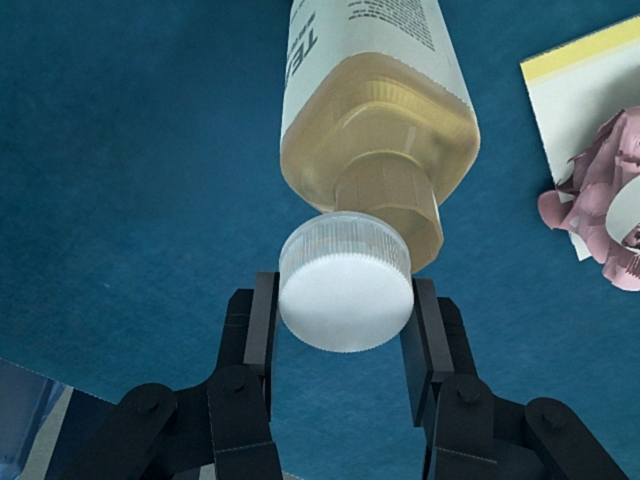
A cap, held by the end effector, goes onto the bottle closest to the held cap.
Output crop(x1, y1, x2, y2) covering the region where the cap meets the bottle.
crop(220, 80, 540, 400)
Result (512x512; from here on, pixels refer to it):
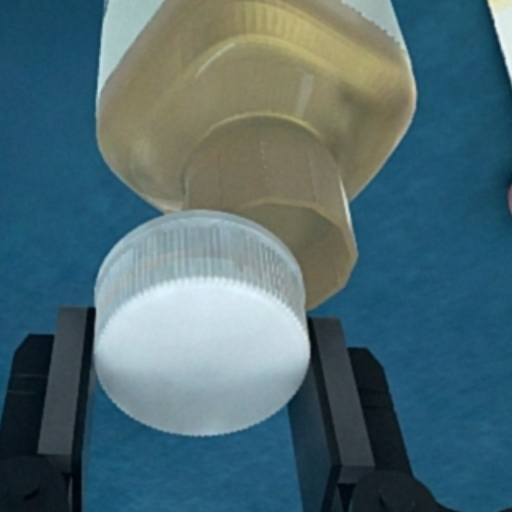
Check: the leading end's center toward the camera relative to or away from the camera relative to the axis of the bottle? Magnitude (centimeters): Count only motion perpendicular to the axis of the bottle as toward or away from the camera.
Away, 0.10 cm
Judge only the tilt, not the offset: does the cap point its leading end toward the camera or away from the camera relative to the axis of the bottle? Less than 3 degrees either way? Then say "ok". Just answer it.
Away
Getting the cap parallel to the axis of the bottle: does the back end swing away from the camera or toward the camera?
Away
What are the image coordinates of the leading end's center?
[198, 295]
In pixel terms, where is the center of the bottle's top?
[269, 261]
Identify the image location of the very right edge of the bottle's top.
[357, 255]
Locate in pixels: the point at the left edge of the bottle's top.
[183, 268]
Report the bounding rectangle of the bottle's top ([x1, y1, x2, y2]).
[183, 197, 357, 318]
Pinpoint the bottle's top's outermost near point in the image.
[267, 197]
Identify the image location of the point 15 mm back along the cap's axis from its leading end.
[201, 351]
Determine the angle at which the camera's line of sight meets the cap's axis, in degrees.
38.9 degrees
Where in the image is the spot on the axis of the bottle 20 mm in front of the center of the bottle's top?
[279, 345]
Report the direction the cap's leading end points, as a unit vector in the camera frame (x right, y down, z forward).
[0.01, -0.59, 0.80]
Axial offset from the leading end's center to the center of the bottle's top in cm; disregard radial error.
0.63 cm
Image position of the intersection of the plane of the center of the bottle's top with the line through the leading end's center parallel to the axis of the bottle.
[197, 270]
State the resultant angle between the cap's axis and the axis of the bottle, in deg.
8.6 degrees
